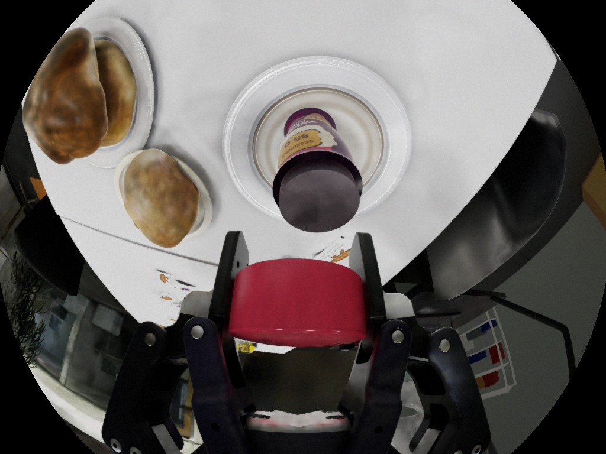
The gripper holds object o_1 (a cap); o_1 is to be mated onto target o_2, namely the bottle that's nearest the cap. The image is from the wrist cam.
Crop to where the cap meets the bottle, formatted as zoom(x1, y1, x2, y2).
zoom(140, 80, 450, 390)
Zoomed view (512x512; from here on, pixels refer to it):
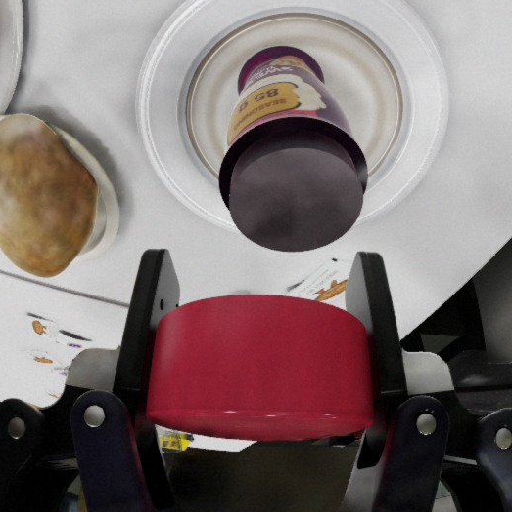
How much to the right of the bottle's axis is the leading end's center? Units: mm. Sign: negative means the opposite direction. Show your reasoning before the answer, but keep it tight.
Leading end at (261, 342), bottle at (296, 206)
Gap along the axis ≈ 43.6 mm
Pushed straight on, it lands at (261, 219)
Its miss has a component of 36.5 px left
Scale that way ≈ 3.19 px/mm
Offset = 36.5 / 3.19 = 11.4 mm
Answer: -11.4
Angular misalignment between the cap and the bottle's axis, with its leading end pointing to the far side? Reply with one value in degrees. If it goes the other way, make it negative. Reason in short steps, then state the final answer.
If it were straight, the cap would be seen about 62° from end-on
It's seen about 69° from end-on
Its rear end leans 69 - 62 = 7° to the far side, so its leading end points to the near side
Answer: -7
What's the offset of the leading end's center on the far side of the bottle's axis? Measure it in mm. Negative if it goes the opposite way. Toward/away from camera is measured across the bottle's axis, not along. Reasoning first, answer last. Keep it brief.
Leading end at (261, 342), bottle at (296, 206)
Gap along the axis ≈ 43.6 mm
Pushed straight on, it lands at (261, 219)
Its miss has a component of 10.8 px to the far side
Scale that way ≈ 2.39 px/mm
Offset = 10.8 / 2.39 = 4.5 mm
Answer: 4.5
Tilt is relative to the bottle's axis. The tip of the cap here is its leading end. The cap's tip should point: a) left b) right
a
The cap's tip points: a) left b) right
b
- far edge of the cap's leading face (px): (268, 370)
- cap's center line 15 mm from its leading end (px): (260, 403)
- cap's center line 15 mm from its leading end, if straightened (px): (262, 401)
